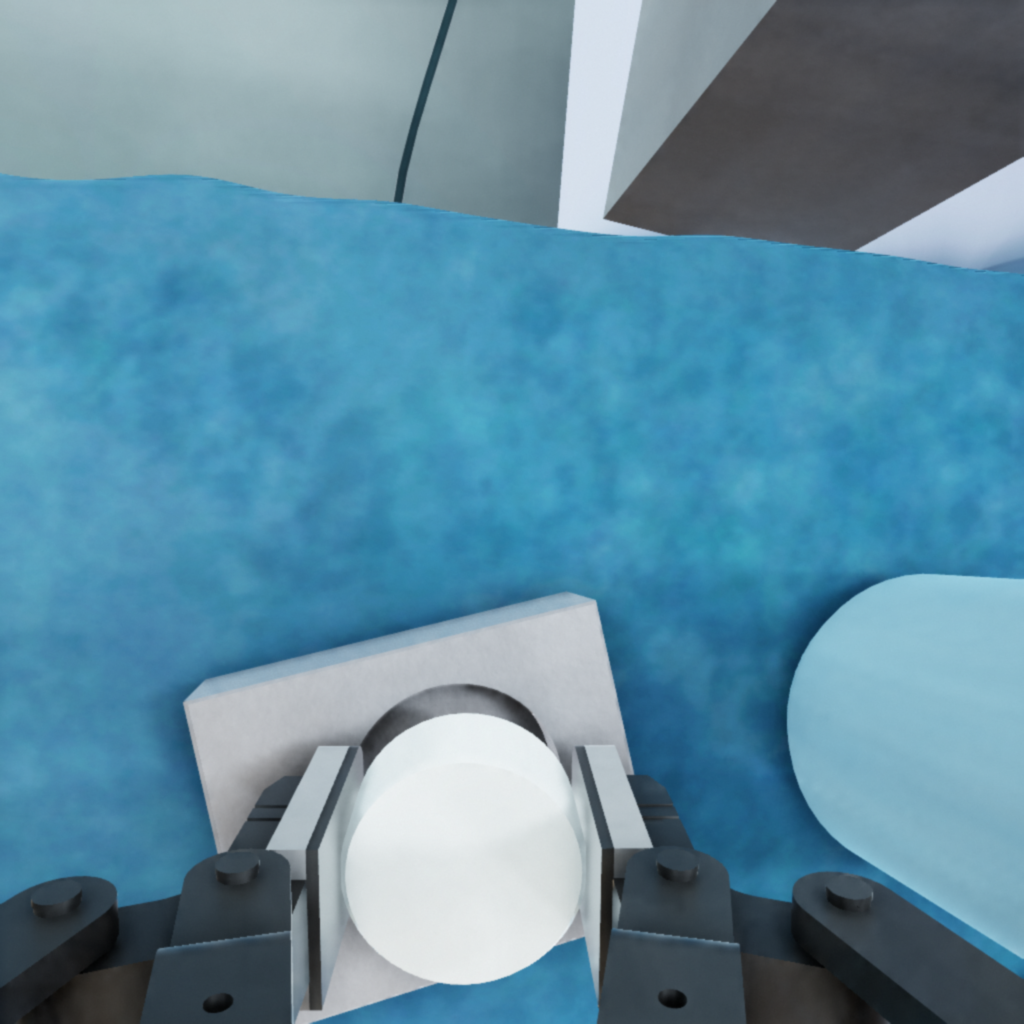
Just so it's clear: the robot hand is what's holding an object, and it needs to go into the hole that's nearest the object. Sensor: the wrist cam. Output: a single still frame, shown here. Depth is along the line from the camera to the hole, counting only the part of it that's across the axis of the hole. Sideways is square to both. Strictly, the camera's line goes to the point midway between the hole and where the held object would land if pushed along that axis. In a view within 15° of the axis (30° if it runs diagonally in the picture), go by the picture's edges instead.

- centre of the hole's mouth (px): (457, 793)
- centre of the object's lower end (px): (465, 819)
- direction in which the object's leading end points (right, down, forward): [-0.04, -0.13, 0.99]
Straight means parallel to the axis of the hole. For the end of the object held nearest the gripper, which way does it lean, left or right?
left
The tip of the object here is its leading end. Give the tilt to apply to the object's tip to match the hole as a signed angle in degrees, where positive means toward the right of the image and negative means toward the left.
-10°
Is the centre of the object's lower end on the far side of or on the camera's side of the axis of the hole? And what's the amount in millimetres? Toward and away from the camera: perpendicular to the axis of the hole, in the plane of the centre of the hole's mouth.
0 mm
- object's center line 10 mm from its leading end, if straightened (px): (473, 840)
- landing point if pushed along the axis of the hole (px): (457, 796)
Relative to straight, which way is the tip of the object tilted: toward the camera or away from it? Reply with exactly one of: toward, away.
toward
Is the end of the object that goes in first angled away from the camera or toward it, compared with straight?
toward
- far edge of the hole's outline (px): (495, 893)
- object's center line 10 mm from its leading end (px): (465, 850)
